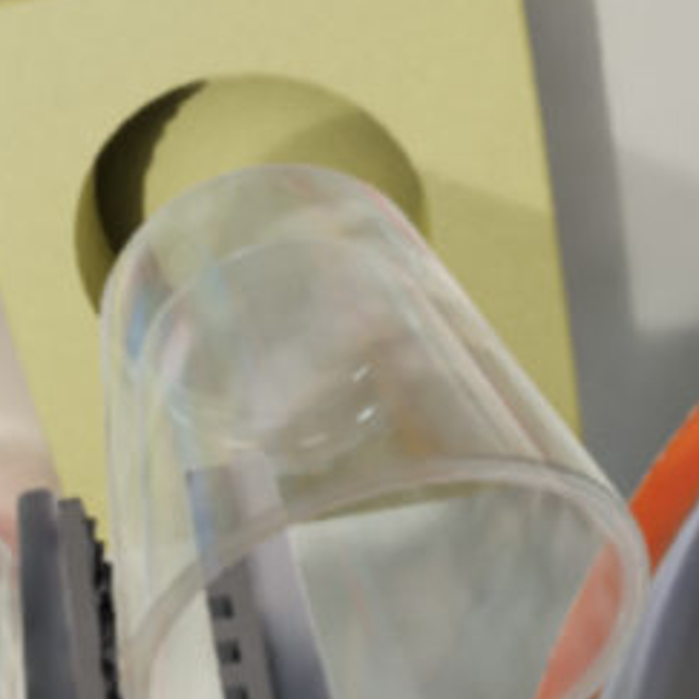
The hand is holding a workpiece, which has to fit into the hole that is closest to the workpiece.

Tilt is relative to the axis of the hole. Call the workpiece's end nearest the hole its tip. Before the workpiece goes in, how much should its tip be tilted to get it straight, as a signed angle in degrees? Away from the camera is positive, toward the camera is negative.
+11°

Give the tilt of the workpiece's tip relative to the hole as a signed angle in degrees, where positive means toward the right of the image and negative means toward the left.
-15°

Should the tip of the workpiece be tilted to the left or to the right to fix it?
The tip should be tilted to the right.

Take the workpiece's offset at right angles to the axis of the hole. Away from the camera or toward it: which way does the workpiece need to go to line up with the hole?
toward

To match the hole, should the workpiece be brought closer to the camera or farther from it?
Closer

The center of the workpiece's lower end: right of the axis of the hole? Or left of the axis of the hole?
right

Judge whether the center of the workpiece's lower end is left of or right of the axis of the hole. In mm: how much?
1.5 mm right

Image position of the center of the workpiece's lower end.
[261, 298]

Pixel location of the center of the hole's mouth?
[252, 245]

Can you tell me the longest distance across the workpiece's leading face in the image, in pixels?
326

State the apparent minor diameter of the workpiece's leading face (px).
252

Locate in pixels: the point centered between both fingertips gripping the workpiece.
[155, 532]

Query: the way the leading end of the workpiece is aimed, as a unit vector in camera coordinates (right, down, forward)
[-0.21, -0.58, 0.79]

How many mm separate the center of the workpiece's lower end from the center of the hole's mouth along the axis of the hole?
7.0 mm

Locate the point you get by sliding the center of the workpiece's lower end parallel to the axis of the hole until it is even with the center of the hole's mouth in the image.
[263, 272]

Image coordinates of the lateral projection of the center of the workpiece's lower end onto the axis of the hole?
[250, 269]

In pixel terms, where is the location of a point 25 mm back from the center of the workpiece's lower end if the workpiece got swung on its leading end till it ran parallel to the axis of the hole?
[254, 407]
